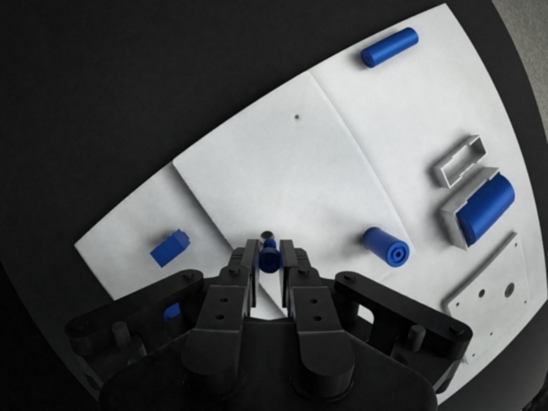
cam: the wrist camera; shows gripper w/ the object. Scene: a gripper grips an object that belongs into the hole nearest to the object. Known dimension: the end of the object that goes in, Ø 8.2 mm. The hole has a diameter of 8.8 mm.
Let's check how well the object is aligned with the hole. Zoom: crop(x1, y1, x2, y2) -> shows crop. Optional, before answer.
crop(210, 180, 310, 280)
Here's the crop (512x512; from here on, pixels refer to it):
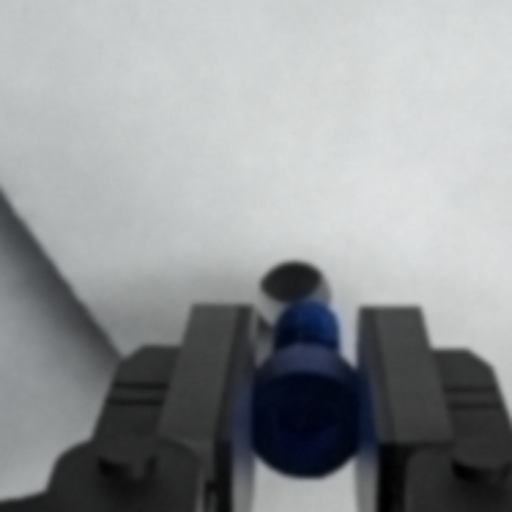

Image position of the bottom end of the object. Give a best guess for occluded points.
(307, 331)

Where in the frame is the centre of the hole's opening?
(293, 297)

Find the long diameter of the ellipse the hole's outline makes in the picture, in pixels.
72 px

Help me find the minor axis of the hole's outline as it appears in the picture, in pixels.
68 px

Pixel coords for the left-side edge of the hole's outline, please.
(258, 303)

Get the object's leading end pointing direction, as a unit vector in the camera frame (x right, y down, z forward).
[-0.01, -0.22, 0.98]

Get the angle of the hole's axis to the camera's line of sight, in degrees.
15°

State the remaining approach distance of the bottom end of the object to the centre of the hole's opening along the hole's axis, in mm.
Hard to tell from nearly end-on: probably 0 to 13 mm. A side view would help.

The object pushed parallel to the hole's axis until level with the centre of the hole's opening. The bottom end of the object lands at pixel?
(305, 324)

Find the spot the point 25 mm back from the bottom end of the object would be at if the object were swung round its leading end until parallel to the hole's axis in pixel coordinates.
(320, 396)

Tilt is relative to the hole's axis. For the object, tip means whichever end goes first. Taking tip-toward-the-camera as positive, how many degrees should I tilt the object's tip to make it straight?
-4 degrees

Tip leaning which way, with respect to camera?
Toward the camera.

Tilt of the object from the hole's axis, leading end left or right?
right

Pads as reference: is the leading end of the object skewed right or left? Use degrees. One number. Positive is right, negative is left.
0

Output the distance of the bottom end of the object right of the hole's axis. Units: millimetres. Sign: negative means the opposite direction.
0.8

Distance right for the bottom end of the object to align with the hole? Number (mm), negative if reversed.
-0.8

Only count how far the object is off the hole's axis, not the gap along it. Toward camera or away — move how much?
3.8 mm toward the camera.

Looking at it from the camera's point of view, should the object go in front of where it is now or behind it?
front
